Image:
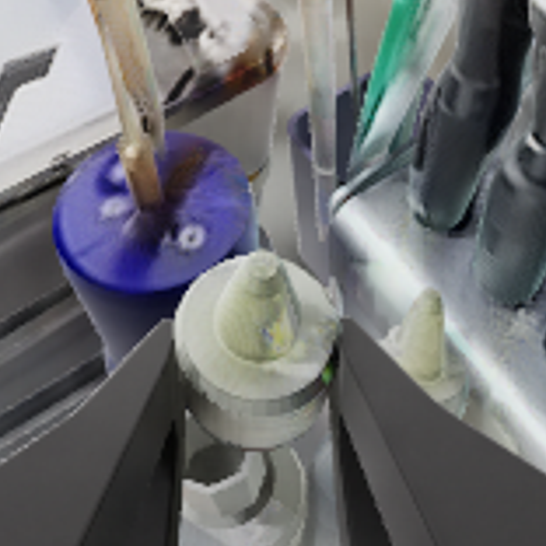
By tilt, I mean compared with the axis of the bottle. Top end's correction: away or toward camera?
away

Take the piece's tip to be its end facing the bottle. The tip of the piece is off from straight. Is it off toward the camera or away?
away

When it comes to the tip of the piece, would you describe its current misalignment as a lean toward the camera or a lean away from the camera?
Away

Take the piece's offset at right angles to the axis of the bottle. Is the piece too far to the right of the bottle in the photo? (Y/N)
Y

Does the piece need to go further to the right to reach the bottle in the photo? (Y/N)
N

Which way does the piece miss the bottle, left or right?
right

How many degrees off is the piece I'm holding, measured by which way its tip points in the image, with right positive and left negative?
-4°

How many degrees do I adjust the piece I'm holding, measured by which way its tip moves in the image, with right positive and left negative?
4°

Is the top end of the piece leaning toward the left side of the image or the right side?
Right side
